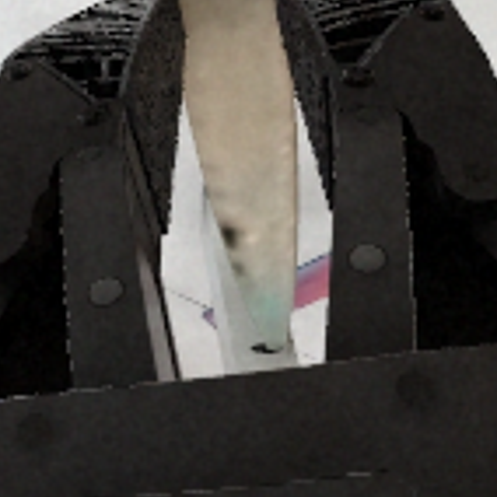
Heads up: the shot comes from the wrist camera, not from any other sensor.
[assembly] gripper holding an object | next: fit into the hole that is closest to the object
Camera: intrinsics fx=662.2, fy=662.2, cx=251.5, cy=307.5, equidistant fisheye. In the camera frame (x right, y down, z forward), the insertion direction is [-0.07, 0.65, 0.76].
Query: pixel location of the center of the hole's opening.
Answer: (266,348)

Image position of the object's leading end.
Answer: (276,348)

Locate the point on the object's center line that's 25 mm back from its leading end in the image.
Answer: (270,304)

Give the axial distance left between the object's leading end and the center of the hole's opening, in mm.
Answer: 2.4

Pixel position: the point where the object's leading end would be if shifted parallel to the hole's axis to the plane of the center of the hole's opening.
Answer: (275,352)

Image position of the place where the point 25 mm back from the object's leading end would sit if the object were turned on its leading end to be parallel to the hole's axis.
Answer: (283,304)

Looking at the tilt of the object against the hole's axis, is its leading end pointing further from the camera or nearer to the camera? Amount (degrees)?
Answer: 1.7 degrees further

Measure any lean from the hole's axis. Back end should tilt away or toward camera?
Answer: away

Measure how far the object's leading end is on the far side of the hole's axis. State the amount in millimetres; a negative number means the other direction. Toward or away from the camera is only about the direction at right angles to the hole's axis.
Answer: -1.0

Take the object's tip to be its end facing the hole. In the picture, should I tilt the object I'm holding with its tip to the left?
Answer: Yes

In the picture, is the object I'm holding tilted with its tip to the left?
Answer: No
